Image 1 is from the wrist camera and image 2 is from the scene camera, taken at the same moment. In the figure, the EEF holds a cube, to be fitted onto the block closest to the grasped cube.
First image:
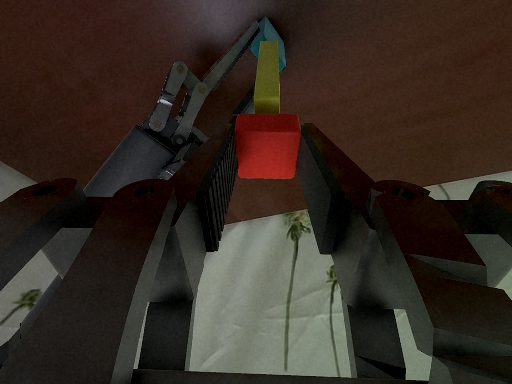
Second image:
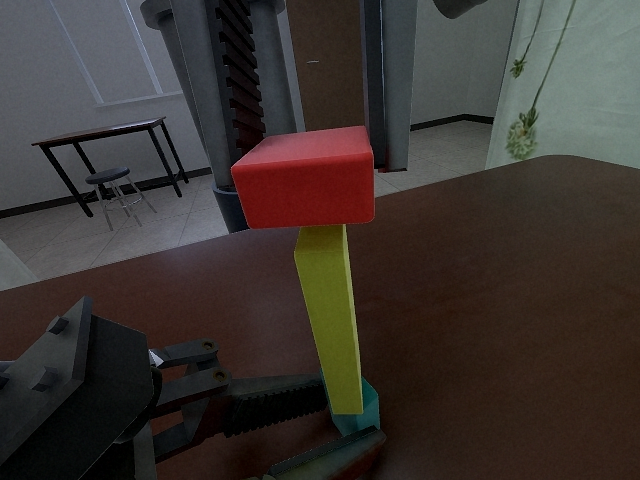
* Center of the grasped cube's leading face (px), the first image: (266, 138)
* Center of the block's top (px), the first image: (266, 123)
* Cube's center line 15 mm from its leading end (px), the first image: (266, 157)
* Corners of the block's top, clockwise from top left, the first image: (253, 98), (280, 97), (278, 144), (255, 144)
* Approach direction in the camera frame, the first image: [0.04, -0.77, 0.64]
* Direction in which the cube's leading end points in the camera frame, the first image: [0.03, -0.77, 0.64]
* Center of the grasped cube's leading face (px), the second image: (316, 200)
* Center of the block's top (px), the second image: (321, 224)
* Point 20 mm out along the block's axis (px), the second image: (311, 157)
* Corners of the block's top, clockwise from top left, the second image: (304, 205), (343, 202), (343, 249), (292, 252)
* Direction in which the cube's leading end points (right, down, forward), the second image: [0.13, 0.83, 0.54]
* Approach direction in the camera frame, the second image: [0.14, 0.83, 0.53]
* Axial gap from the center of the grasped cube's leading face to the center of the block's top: 9 mm
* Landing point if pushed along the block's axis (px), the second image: (320, 229)
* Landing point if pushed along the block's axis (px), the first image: (267, 128)
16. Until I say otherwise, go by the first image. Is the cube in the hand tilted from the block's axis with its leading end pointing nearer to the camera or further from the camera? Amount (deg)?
0 degrees
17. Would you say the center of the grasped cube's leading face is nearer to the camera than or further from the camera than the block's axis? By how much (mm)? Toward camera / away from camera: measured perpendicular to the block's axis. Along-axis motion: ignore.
Further, 3 mm
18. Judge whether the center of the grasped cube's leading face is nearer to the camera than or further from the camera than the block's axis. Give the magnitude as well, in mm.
Further, 3 mm
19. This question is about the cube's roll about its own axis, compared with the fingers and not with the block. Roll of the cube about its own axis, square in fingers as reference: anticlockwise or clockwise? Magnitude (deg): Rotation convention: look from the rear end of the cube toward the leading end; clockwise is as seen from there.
Clockwise, 1 degree
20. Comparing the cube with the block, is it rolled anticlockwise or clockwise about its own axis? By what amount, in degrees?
Clockwise, 2 degrees
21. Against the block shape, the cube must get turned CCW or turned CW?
CCW
